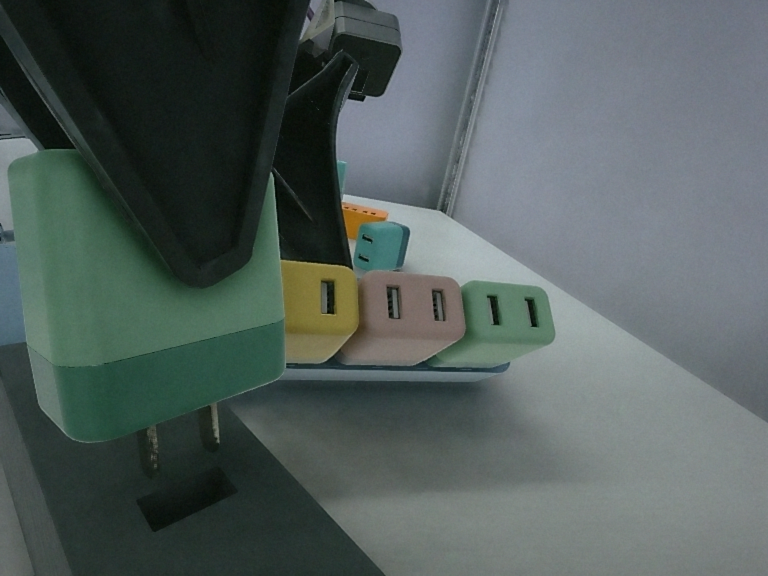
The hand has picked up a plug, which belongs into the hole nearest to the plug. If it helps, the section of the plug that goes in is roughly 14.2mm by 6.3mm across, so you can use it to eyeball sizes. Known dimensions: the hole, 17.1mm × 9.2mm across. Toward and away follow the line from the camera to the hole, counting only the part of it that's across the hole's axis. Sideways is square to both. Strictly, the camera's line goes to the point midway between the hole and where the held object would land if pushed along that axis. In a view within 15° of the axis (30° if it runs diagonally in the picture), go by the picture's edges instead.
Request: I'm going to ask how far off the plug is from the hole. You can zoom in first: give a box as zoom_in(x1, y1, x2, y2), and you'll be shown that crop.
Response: zoom_in(20, 200, 390, 570)
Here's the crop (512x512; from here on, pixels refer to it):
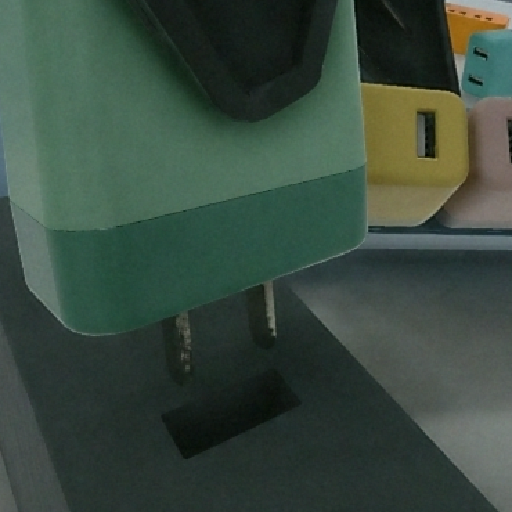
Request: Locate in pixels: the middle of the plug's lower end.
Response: (224, 363)
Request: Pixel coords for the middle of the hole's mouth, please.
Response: (233, 409)
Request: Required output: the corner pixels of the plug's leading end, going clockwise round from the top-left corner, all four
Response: (168, 377), (259, 338), (276, 349), (184, 391)
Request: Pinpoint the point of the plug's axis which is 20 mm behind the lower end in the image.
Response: (212, 239)
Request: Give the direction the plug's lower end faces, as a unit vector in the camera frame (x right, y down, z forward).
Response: [0.01, 0.98, 0.18]
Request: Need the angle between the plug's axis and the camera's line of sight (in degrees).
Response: 61
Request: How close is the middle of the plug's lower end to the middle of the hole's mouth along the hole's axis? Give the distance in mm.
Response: 3.1 mm
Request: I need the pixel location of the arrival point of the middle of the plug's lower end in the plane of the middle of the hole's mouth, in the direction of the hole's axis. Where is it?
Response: (223, 379)
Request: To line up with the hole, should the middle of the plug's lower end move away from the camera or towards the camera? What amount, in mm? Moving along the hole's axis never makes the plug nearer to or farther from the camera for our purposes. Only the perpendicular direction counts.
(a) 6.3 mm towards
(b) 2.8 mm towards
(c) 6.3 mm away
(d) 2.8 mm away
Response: a
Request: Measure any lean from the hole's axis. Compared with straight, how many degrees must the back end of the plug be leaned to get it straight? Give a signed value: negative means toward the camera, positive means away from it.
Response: -12°
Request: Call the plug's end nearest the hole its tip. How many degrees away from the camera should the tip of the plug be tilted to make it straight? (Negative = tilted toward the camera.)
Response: 12°
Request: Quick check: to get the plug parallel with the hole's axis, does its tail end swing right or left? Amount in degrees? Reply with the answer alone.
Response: 8 degrees right
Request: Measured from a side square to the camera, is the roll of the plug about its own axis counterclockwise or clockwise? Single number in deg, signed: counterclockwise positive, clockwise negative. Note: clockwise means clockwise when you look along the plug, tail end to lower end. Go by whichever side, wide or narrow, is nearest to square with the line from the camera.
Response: 23
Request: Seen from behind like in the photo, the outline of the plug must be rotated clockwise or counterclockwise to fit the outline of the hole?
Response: clockwise
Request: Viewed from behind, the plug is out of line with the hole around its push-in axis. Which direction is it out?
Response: Counterclockwise
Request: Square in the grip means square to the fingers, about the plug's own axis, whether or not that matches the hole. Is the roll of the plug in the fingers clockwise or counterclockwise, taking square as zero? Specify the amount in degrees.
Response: 9 degrees counterclockwise
